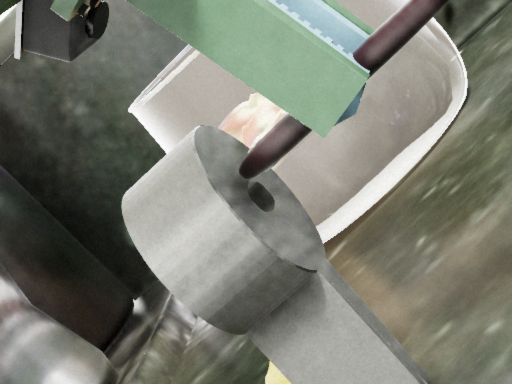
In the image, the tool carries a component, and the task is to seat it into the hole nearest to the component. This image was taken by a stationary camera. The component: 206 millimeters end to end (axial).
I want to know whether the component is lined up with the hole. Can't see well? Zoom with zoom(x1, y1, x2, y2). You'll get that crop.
zoom(160, 100, 320, 260)
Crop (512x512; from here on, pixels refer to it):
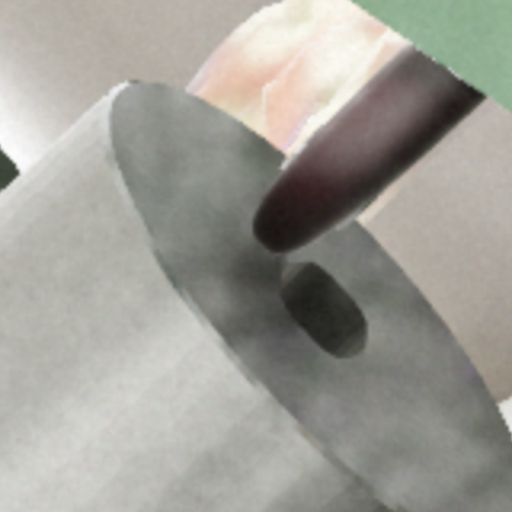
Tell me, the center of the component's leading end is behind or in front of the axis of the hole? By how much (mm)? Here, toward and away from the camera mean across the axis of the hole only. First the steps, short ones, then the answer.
Leading end at (271, 234), hole at (324, 309)
Gap along the axis ≈ 1.7 mm
Pushed straight in, it lands at (259, 245)
Its miss has a component of 5.6 px toward the viewer
Scale that way ≈ 3.07 px/mm
Offset = 5.6 / 3.07 = 1.8 mm
Final answer: 1.8 mm in front
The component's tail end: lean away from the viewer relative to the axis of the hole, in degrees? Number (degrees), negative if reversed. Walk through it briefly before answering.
If it were straight, the component would be seen about 72° from end-on
It's seen about 58° from end-on
Its tail end leans 72 - 58 = 14° toward the viewer, so its leading end points away from the viewer
Final answer: -14
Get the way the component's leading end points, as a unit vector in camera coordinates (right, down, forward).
[-0.63, 0.57, 0.53]
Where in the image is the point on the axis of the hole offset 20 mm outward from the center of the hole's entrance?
(469, 179)
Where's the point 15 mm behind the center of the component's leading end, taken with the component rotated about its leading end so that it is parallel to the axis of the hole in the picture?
(379, 136)
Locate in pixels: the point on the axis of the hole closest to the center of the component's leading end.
(336, 298)
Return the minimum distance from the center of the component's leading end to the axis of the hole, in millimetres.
9.2
